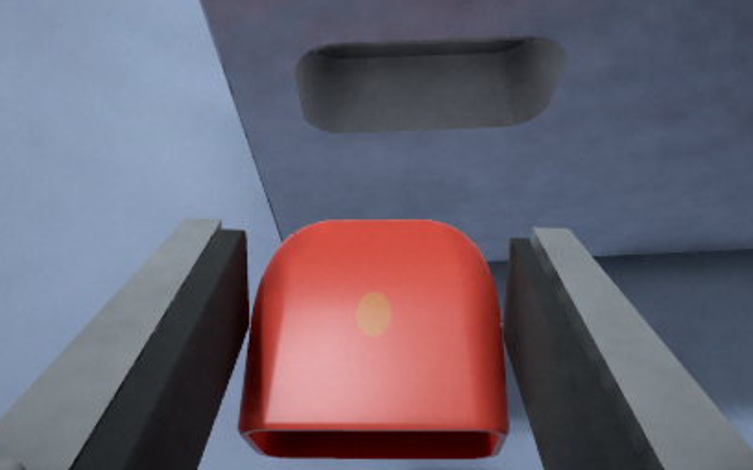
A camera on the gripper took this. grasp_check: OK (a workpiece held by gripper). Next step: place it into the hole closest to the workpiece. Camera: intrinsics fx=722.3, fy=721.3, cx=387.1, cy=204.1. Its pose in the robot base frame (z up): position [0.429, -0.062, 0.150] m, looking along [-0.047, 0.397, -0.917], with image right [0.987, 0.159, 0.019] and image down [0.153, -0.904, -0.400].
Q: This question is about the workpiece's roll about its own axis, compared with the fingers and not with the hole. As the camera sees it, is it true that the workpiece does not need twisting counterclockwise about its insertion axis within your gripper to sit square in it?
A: Yes

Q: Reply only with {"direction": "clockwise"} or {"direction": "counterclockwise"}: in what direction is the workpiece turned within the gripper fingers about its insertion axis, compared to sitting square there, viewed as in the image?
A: {"direction": "counterclockwise"}

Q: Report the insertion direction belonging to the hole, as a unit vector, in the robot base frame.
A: [-0.21, 0.98, 0.00]

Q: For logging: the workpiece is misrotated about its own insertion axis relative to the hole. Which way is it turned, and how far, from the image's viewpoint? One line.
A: counterclockwise 3.0 degrees

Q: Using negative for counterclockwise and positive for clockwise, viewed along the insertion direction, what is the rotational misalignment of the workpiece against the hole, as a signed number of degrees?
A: -3.0°

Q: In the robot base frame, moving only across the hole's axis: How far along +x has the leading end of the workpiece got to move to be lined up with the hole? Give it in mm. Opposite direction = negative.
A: +7.0

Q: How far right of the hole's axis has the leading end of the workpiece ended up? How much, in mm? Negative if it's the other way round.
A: -7.5

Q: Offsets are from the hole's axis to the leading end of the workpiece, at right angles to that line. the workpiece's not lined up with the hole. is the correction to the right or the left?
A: to the right

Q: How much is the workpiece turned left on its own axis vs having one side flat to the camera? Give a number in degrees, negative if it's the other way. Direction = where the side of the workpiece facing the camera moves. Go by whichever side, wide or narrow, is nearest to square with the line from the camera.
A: +3.4

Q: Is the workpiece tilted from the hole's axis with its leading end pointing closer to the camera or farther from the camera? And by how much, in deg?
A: 6.6 degrees farther

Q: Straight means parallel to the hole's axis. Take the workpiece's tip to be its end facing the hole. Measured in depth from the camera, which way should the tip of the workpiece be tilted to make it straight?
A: Toward the camera

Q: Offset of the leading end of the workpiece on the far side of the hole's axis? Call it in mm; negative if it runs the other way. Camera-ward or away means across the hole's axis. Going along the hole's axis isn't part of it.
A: +4.6

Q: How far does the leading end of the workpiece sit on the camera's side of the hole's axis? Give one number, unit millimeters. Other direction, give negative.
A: -4.6

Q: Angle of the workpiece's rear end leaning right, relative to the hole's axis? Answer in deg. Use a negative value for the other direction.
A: -3.4

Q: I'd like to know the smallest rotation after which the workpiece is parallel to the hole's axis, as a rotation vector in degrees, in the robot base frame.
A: [6, 1, 4]

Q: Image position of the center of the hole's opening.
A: (428,89)

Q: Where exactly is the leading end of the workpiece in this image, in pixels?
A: (379,235)

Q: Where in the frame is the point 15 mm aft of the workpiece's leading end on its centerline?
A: (376,351)

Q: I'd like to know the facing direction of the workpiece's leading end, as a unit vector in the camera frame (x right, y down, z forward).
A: [0.01, -0.87, 0.50]

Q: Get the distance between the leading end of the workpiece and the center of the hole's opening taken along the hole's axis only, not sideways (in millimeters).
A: 17.7

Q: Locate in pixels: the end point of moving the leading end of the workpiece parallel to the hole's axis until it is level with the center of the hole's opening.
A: (372,112)

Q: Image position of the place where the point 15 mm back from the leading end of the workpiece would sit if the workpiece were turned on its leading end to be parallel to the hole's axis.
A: (385,354)

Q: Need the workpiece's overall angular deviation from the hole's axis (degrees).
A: 7.4
